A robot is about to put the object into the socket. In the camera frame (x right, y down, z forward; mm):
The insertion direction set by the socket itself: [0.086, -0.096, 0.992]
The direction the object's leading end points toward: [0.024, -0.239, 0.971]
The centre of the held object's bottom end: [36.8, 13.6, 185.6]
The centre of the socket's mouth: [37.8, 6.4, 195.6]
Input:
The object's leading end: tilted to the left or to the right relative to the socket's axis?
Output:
left
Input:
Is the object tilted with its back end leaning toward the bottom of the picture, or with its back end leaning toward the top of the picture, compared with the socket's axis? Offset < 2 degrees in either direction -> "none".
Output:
down
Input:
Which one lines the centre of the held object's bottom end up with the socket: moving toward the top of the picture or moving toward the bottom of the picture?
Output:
up
